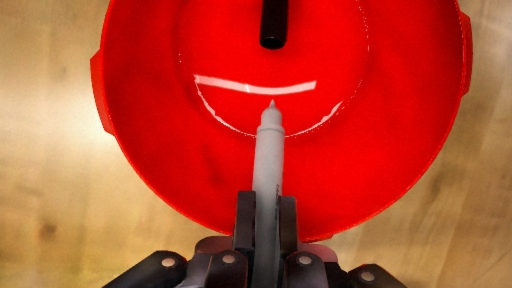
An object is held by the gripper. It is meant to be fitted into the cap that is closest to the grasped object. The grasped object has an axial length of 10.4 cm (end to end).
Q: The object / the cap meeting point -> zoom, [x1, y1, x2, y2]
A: [170, 0, 390, 220]
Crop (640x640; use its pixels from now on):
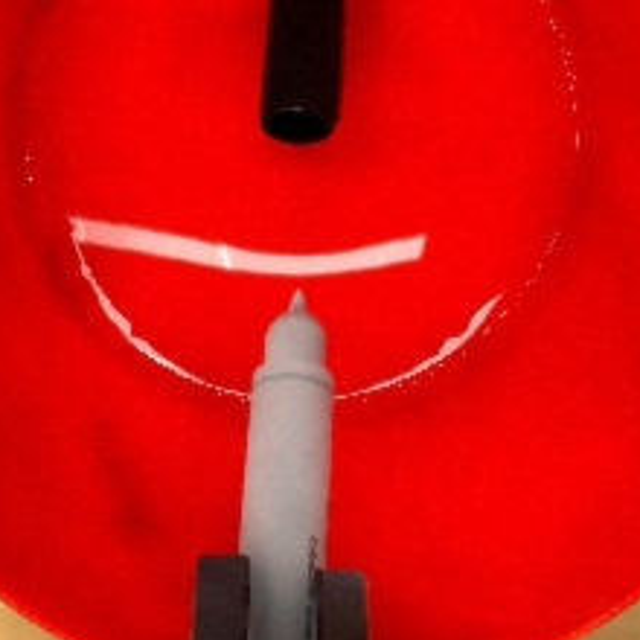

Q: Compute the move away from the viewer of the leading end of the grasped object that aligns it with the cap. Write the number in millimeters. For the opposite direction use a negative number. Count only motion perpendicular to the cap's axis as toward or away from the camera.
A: 2.6

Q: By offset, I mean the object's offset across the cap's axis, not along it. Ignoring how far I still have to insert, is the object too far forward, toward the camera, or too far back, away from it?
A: It's too far forward.

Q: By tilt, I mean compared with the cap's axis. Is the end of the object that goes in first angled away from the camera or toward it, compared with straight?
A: away

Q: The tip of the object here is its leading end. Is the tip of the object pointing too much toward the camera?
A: No

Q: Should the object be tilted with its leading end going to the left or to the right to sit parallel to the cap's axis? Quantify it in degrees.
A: 0°
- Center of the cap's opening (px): (297, 127)
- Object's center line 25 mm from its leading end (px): (289, 441)
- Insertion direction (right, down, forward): [0.07, -0.95, 0.30]
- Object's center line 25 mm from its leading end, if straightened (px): (288, 454)
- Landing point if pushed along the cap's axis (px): (310, 120)
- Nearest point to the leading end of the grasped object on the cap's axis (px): (285, 296)
